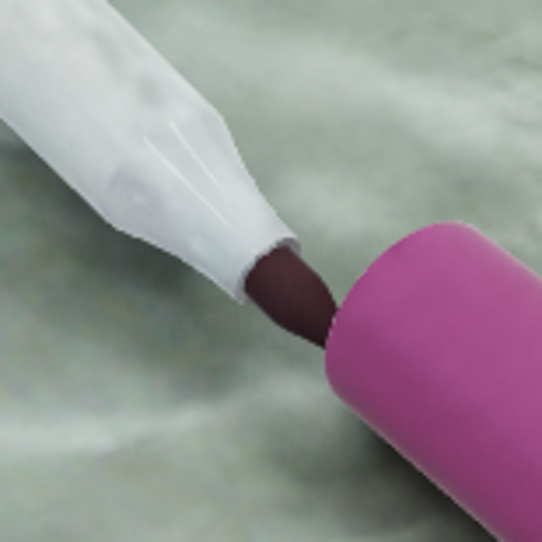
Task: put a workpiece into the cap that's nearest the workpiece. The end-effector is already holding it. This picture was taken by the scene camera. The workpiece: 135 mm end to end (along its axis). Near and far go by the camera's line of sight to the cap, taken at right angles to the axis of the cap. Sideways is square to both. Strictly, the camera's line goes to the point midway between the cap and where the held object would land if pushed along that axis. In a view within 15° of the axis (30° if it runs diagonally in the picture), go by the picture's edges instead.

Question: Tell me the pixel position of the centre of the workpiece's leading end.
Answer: (340, 342)
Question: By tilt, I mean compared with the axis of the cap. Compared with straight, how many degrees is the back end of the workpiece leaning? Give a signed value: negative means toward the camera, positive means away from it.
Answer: -7°
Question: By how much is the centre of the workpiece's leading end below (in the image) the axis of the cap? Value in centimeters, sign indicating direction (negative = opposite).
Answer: 0.32
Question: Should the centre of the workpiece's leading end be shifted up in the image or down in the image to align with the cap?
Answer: up
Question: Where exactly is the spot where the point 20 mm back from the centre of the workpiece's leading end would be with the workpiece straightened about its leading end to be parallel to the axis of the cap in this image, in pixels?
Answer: (96, 137)
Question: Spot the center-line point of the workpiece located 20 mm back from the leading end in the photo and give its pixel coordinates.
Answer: (93, 98)
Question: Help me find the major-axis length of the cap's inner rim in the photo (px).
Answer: 186 px
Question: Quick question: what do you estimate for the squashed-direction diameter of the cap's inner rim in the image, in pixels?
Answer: 102 px
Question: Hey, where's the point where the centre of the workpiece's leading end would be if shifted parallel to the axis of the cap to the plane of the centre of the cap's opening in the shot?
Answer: (352, 352)
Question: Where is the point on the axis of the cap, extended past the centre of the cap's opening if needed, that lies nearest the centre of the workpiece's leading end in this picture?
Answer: (395, 303)
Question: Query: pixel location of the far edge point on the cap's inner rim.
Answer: (445, 346)
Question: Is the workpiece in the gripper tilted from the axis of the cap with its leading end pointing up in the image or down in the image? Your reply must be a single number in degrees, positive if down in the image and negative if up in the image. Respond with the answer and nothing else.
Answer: 4
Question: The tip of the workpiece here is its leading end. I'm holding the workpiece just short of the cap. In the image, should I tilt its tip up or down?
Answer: Up
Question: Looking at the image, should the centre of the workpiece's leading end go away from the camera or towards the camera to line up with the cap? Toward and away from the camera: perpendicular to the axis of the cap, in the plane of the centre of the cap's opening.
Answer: away
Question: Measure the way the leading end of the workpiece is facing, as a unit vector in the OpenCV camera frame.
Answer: [0.62, 0.64, -0.45]
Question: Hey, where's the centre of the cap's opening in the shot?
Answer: (406, 313)
